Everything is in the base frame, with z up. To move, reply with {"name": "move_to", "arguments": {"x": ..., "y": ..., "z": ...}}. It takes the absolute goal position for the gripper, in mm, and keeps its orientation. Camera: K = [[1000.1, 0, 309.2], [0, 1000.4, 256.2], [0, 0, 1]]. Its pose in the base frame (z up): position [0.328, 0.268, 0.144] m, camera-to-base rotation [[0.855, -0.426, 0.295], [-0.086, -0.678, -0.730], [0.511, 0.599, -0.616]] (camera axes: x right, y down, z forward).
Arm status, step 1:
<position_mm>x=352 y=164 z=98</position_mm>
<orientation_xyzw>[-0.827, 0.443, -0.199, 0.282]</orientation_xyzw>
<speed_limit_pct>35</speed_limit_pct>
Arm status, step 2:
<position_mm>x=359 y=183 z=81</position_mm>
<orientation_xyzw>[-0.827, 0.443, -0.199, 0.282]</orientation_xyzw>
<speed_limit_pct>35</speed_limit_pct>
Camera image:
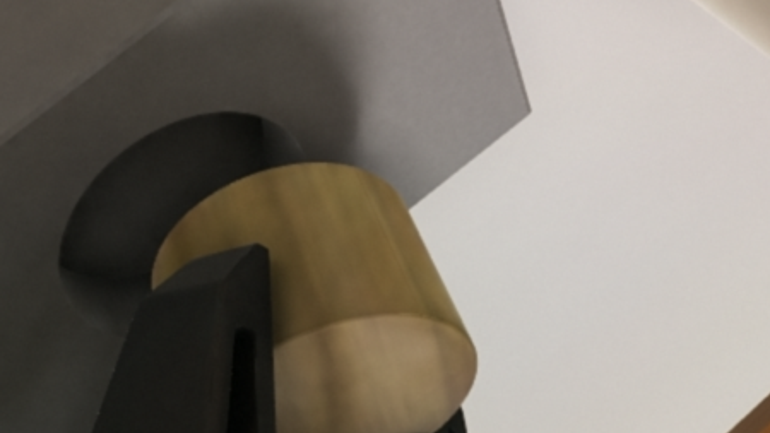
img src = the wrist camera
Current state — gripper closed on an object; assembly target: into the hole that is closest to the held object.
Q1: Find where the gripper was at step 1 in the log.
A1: x=352 y=164 z=98
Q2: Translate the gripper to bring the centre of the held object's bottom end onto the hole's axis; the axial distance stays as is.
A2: {"name": "move_to", "arguments": {"x": 353, "y": 181, "z": 81}}
